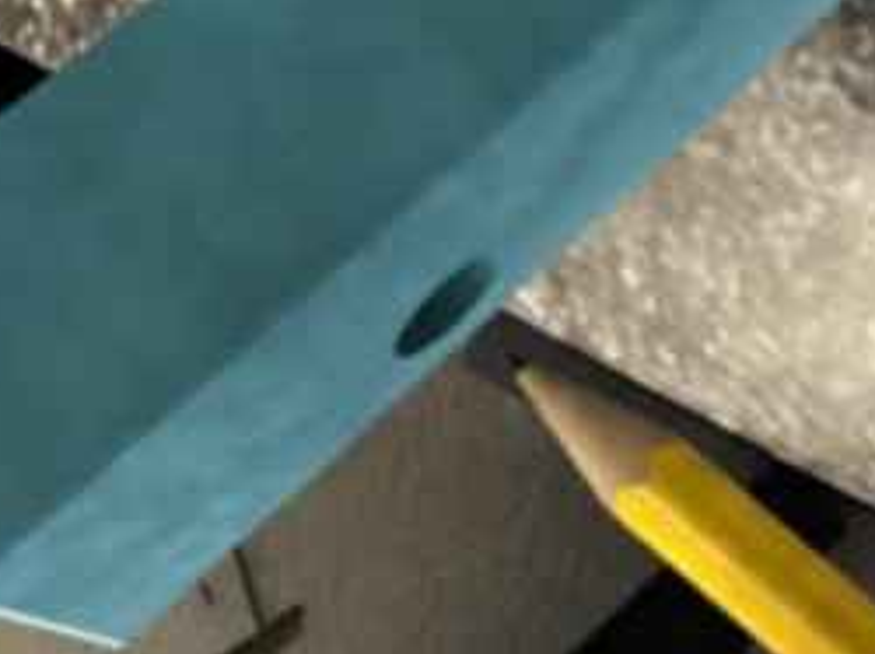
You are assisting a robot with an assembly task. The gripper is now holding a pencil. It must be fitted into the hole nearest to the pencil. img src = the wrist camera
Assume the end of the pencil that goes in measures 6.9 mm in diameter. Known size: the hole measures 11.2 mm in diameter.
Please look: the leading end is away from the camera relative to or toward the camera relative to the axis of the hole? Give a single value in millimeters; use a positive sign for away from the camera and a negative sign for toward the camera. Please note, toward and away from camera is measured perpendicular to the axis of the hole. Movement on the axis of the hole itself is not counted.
2.8
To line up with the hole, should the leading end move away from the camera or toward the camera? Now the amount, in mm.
toward, 2.8 mm
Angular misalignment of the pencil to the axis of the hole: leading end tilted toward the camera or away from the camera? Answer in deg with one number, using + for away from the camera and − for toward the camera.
-7
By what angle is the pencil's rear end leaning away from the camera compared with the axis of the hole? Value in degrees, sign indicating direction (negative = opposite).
7
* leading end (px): (501, 350)
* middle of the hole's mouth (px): (449, 304)
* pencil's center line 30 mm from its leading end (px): (805, 611)
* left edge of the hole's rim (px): (396, 357)
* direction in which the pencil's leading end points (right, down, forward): [-0.76, -0.65, 0.08]
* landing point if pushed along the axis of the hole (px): (459, 308)
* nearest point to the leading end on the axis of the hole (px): (492, 347)
